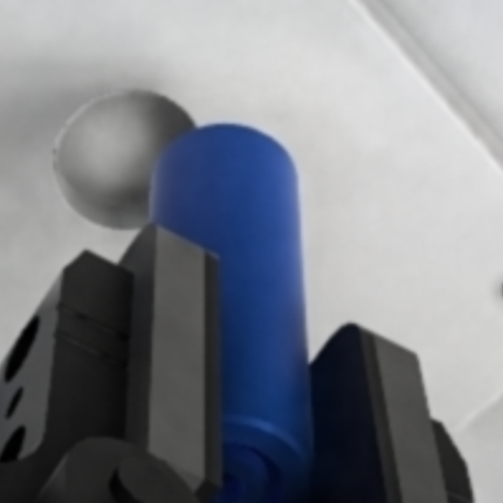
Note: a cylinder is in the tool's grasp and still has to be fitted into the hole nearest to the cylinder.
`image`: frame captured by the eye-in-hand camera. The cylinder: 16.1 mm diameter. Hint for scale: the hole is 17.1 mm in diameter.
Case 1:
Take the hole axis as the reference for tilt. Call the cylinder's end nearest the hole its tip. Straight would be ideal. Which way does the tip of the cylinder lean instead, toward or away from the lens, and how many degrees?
Toward the lens, 8°
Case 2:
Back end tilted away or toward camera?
away
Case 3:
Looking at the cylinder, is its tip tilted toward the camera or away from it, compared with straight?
toward
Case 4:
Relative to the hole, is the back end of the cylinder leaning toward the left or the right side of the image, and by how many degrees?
Toward the left side, 9 degrees
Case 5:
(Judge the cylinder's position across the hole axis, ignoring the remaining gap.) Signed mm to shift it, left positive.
10 mm
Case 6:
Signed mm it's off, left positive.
-10 mm
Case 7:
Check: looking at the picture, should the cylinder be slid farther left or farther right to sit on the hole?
Farther left
